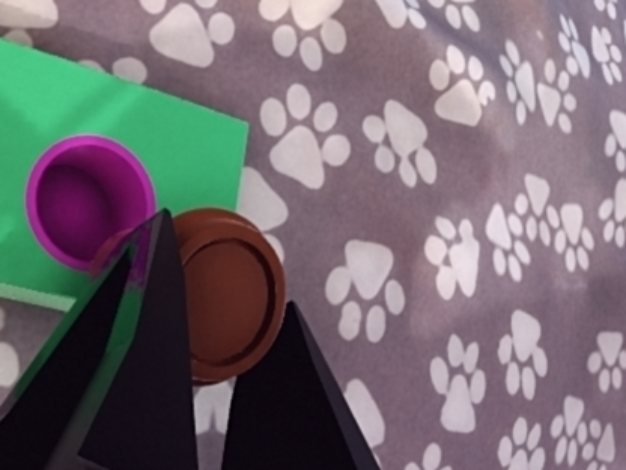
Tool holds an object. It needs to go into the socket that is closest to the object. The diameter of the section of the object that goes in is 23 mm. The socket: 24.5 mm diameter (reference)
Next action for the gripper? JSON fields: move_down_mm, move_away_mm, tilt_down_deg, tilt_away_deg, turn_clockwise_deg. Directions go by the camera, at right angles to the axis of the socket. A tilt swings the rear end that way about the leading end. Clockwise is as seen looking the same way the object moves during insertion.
{"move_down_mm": -16.8, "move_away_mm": -1.0, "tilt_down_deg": -13, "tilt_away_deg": -2, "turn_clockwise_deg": 0}
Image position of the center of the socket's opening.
(92, 202)
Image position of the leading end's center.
(130, 277)
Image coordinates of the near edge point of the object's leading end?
(87, 293)
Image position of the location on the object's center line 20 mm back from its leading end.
(185, 292)
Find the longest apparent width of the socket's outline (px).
119
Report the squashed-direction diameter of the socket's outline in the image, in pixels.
109
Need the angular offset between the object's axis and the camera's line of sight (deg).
30
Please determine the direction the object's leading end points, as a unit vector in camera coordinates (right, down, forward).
[-0.54, -0.06, 0.84]
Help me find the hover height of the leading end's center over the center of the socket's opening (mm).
5.0
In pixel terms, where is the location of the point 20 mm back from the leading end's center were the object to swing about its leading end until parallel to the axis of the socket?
(176, 269)
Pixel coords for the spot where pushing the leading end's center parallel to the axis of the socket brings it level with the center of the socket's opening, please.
(121, 279)
